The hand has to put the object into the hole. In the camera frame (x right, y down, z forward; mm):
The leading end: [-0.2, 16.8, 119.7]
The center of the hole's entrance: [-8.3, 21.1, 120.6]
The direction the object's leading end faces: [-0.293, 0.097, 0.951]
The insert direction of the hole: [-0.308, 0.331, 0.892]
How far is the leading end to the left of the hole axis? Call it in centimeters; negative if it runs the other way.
-0.7
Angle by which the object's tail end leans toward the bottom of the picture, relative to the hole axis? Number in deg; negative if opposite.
14
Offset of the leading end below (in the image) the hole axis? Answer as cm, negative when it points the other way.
-0.4
